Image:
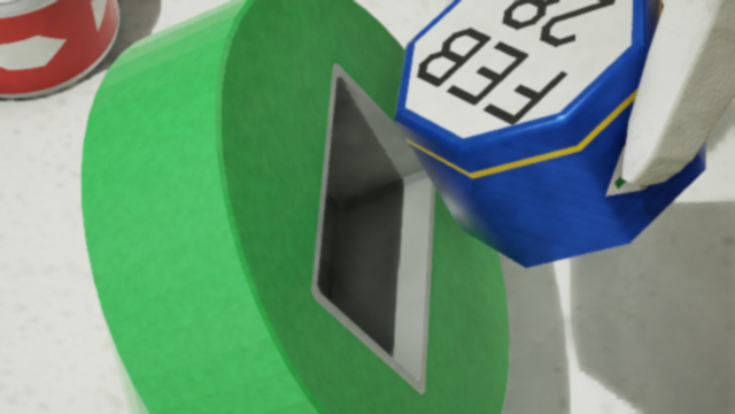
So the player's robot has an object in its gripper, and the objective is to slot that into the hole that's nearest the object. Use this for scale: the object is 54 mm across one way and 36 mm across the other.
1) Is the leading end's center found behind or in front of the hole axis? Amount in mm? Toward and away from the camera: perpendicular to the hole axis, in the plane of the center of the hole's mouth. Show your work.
Leading end at (433, 138), hole at (378, 226)
Gap along the axis ≈ 10.3 mm
Pushed straight in, it lands at (392, 154)
Its miss has a component of 37.6 px away from the viewer
Scale that way ≈ 2.19 px/mm
Offset = 37.6 / 2.19 = 17.2 mm
Answer: 17.2 mm behind
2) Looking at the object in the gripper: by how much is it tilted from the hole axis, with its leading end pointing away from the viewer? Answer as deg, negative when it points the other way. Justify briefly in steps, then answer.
Leading end at (433, 138)
30 mm back along its center line: (566, 103)
If it were straight, that would be at (558, 92)
The difference has a component of 5.0 px away from the viewer
At about 1.82 px/mm, that's 5.0 / 1.82 = 2.7 mm
Its back end leans asin(2.7 / 30) = 5° that way, so its leading end points toward the viewer
Answer: -5
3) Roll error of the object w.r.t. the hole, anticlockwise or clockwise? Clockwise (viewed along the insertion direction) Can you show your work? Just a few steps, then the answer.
Across its leading end, its midline runs from (397, 78) to (467, 196)
Matched to the hole, that would run from (396, 86) to (468, 188)
So it's rolled about 7° clockwise
Answer: clockwise
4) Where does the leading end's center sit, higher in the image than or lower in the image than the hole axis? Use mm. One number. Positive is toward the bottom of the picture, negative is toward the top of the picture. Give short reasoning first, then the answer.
Leading end at (433, 138), hole at (378, 226)
Gap along the axis ≈ 10.3 mm
Pushed straight in, it lands at (392, 154)
Its miss has a component of 63.2 px toward the top of the picture
Scale that way ≈ 4.79 px/mm
Offset = 63.2 / 4.79 = 13.2 mm
Answer: -13.2
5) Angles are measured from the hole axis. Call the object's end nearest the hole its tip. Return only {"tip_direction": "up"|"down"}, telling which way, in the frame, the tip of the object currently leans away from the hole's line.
{"tip_direction": "up"}
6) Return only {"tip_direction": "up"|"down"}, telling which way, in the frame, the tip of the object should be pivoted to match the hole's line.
{"tip_direction": "down"}
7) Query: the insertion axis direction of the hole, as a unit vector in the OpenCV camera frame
[-0.83, 0.30, 0.47]
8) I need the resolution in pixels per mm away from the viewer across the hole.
2.3
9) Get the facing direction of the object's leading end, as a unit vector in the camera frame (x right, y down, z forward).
[-0.89, 0.23, 0.38]
